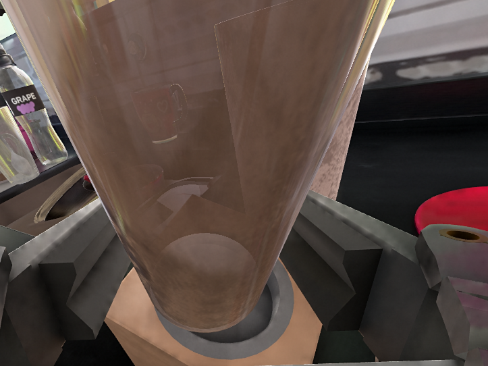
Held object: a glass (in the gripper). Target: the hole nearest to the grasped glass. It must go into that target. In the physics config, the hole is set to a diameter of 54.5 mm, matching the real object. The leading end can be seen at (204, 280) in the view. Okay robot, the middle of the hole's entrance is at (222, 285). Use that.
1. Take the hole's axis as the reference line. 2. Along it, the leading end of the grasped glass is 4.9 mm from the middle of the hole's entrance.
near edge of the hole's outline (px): (214, 342)
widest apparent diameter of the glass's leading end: 109 px
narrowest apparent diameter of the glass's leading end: 93 px
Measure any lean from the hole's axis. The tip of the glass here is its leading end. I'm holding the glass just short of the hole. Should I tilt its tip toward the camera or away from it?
Away from the camera.
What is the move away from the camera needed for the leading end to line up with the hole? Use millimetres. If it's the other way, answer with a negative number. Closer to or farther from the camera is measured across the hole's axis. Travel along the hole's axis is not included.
+2.0
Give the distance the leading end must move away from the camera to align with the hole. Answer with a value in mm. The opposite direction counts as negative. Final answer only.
+2.0
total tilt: 5°
